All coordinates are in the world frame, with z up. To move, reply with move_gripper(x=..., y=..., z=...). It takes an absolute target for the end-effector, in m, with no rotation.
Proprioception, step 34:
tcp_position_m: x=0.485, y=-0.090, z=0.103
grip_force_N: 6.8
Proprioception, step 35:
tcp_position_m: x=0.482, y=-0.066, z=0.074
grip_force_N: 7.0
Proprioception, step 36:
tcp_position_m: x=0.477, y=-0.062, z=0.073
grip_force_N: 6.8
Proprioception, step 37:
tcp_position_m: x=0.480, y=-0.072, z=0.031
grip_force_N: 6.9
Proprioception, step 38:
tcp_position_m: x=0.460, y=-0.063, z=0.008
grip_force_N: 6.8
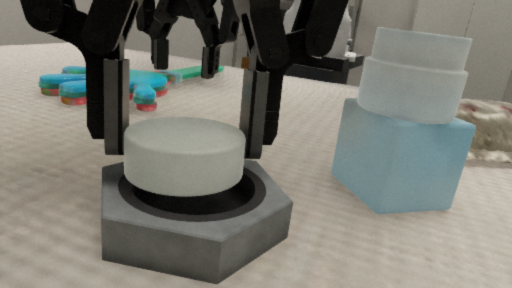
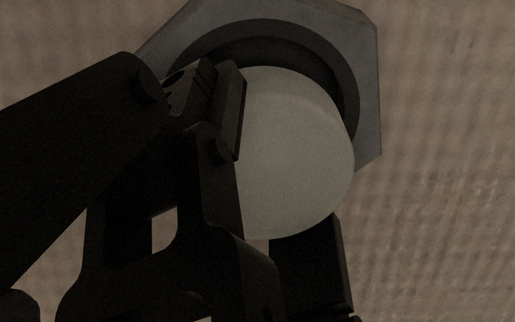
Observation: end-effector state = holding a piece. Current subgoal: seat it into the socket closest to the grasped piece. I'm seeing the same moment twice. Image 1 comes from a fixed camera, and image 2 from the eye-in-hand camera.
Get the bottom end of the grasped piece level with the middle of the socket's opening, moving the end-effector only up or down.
move_gripper(x=0.460, y=-0.063, z=0.004)
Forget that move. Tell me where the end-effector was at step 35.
x=0.482, y=-0.066, z=0.074
